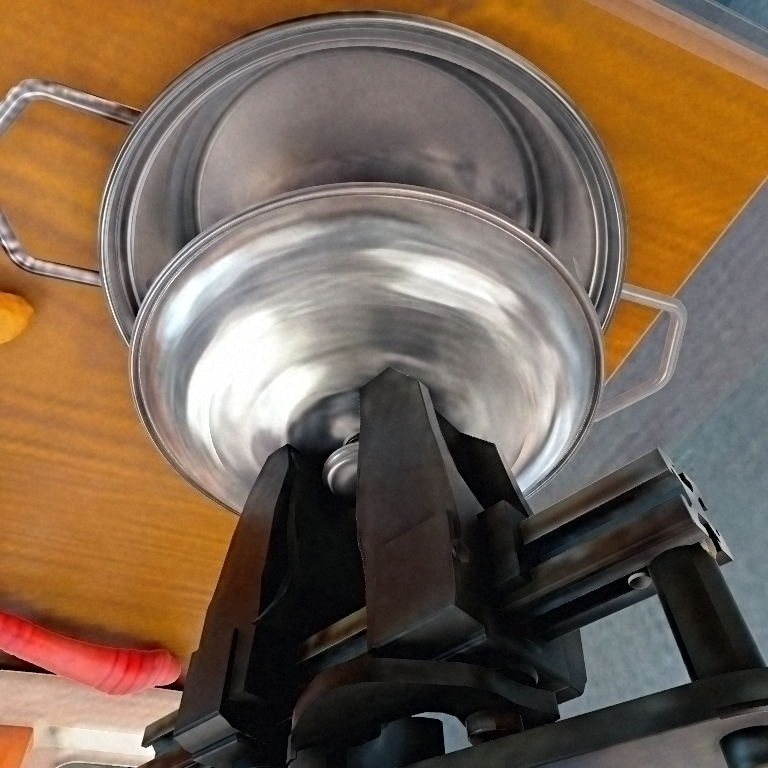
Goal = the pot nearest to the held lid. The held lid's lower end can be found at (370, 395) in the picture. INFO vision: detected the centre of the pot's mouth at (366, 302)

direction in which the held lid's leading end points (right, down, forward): [-0.01, -0.66, 0.75]
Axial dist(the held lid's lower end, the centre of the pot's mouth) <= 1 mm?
no
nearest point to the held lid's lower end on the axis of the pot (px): (366, 317)
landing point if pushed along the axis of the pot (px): (370, 379)
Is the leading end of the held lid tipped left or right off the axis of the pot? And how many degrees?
right, 1.2°
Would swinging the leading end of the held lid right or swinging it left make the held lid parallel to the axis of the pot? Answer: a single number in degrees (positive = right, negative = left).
-1.2
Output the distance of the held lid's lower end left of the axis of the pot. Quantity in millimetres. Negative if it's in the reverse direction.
-0.4
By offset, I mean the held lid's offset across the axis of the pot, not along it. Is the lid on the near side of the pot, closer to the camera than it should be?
No
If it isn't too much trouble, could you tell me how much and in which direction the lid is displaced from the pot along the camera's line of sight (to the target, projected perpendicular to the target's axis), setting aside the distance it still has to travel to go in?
19.6 mm away from the camera
